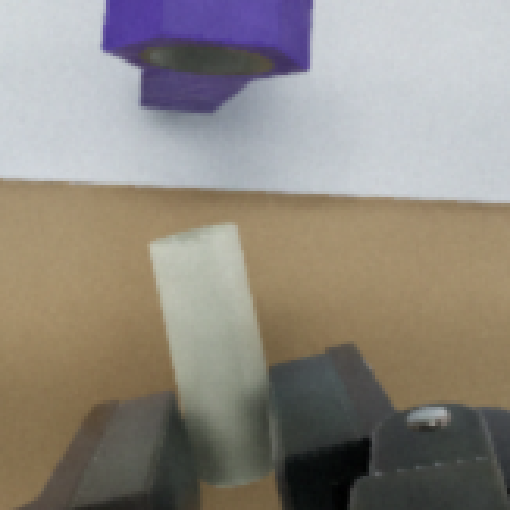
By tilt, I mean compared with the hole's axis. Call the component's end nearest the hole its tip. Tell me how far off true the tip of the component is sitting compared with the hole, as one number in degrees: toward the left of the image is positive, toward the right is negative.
17°
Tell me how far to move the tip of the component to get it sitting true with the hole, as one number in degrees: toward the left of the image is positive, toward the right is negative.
-17°
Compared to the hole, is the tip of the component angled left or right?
Left.
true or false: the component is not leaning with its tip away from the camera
true
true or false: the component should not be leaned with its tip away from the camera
false
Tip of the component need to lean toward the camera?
No
